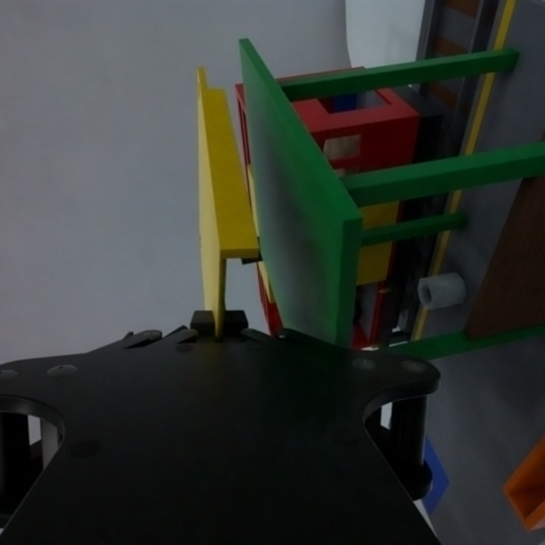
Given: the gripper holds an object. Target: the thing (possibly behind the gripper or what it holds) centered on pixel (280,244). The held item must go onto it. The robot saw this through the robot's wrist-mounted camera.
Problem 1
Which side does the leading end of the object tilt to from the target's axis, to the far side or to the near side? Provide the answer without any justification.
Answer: Far side

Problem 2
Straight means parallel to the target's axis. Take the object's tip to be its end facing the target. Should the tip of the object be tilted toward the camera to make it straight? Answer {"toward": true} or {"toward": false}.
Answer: {"toward": true}

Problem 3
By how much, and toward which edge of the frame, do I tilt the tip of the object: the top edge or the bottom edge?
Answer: 9° toward the top edge

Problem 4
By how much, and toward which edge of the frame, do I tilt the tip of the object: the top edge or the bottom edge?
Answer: 9° toward the top edge

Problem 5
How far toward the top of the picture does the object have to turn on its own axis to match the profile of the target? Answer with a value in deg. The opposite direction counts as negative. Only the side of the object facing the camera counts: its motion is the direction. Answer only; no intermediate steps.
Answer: 2

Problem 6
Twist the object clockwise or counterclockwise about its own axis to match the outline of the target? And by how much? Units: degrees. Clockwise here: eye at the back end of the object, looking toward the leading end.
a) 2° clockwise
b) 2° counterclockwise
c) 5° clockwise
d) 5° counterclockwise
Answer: b

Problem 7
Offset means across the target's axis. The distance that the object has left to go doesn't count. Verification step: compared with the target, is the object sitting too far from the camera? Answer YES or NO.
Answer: NO

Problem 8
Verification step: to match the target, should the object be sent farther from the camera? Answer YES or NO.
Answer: YES

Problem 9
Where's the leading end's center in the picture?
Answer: (231, 256)

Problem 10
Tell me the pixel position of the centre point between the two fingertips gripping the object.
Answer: (219, 334)

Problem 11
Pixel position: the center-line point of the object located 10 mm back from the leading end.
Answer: (207, 257)

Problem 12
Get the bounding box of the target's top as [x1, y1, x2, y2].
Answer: [238, 37, 343, 468]

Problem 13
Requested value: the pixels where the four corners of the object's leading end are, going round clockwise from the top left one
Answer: (224, 88), (259, 248), (239, 428), (219, 260)

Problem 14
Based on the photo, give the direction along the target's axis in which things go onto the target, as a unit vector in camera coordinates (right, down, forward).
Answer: [0.97, -0.19, 0.12]

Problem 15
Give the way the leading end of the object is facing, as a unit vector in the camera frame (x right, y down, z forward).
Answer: [0.98, -0.04, 0.19]

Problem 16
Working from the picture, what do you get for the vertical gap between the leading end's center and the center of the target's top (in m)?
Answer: 0.024

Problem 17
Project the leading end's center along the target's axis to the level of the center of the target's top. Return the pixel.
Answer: (288, 246)

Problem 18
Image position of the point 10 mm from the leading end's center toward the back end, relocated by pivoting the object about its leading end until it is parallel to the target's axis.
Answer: (207, 261)

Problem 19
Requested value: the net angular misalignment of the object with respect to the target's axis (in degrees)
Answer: 10
